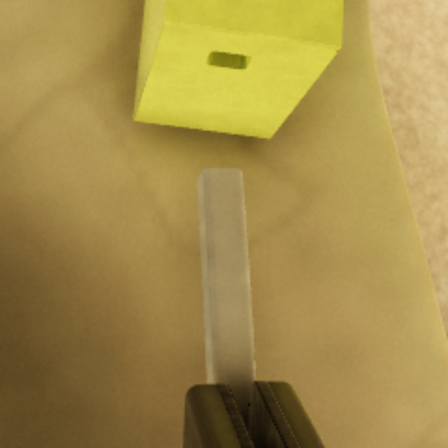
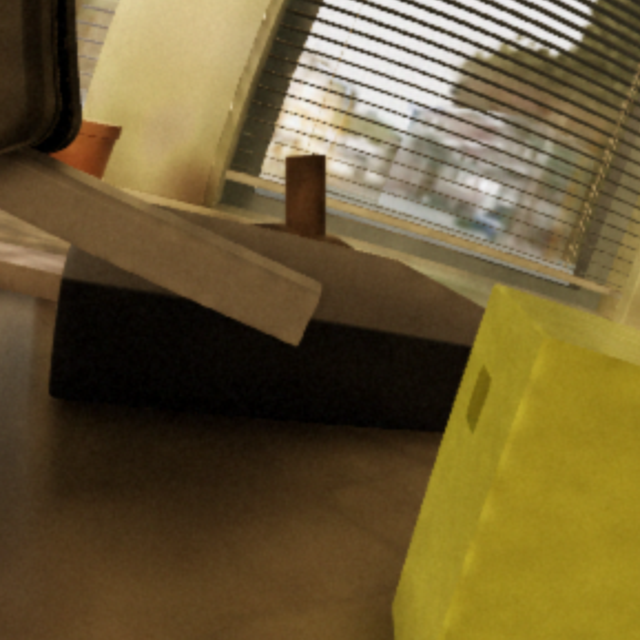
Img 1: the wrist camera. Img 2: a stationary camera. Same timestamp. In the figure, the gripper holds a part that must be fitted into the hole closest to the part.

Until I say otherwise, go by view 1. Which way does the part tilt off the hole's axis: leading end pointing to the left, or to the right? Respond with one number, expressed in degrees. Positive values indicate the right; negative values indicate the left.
-8.0
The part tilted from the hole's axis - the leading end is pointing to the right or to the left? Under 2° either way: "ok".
left
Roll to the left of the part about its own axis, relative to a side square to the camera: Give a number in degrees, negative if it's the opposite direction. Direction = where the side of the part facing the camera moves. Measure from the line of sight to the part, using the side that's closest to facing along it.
-13.5
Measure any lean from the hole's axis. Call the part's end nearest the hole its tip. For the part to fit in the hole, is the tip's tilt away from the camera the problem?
Yes
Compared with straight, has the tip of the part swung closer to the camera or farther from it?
farther
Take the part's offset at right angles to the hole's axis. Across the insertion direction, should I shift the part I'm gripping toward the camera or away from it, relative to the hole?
I should shift it away from the camera.
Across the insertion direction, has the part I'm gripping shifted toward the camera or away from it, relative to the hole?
It has shifted toward the camera.
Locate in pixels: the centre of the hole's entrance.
(228, 60)
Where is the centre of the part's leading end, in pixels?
(219, 176)
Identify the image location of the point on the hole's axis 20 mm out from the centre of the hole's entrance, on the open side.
(219, 165)
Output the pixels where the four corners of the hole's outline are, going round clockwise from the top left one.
(210, 50), (253, 56), (245, 70), (204, 64)
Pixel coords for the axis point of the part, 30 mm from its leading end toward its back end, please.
(229, 345)
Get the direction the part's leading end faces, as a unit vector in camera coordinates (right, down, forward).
[-0.01, -0.95, 0.30]
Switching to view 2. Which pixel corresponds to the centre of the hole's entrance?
(477, 398)
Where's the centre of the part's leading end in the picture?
(309, 314)
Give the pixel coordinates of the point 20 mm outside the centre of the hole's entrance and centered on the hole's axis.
(324, 356)
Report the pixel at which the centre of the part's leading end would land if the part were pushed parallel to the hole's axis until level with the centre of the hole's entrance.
(488, 364)
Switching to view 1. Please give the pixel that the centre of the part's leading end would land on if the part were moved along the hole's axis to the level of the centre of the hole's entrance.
(229, 51)
